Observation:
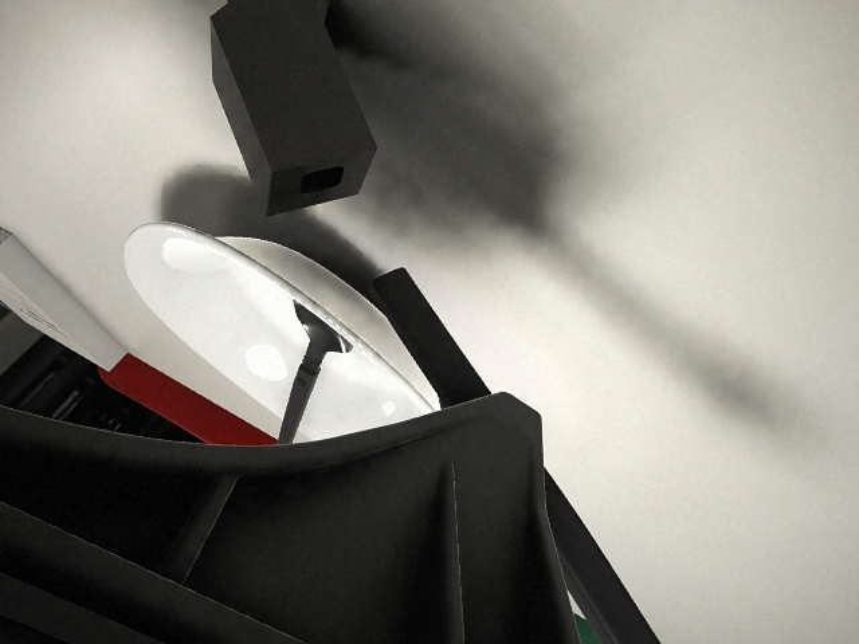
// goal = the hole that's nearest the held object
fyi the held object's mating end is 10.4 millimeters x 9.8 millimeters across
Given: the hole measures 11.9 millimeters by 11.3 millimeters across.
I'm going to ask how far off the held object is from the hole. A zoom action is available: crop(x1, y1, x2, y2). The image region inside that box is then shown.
crop(220, 120, 530, 430)
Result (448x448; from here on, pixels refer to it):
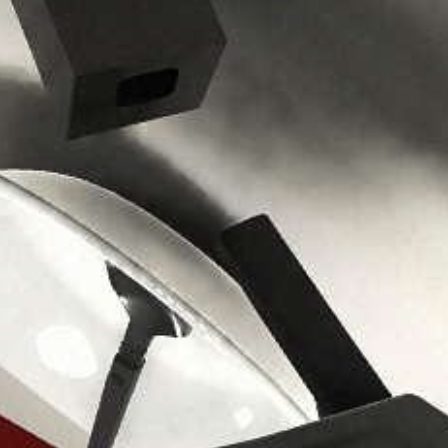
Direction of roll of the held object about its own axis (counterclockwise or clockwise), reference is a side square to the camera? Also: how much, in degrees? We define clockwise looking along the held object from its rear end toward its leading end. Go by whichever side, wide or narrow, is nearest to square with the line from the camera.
19 deg clockwise
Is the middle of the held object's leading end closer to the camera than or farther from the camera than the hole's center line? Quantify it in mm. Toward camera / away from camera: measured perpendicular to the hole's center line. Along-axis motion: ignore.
2 mm closer
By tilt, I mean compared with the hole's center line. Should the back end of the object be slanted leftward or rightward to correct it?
It should be slanted leftward.
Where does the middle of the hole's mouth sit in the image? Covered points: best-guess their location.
[147, 87]
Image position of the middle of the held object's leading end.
[238, 227]
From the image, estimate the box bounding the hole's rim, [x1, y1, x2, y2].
[115, 68, 178, 106]
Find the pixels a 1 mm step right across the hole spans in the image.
5.5
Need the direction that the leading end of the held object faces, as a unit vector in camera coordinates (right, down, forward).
[-0.55, -0.82, 0.17]
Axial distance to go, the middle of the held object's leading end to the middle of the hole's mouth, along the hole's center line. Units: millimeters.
31 mm
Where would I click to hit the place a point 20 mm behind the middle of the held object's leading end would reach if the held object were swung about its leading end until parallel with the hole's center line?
[283, 333]
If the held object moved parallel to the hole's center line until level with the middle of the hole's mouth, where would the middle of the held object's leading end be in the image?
[173, 71]
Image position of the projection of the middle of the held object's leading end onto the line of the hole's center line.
[210, 242]
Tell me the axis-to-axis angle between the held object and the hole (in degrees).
11
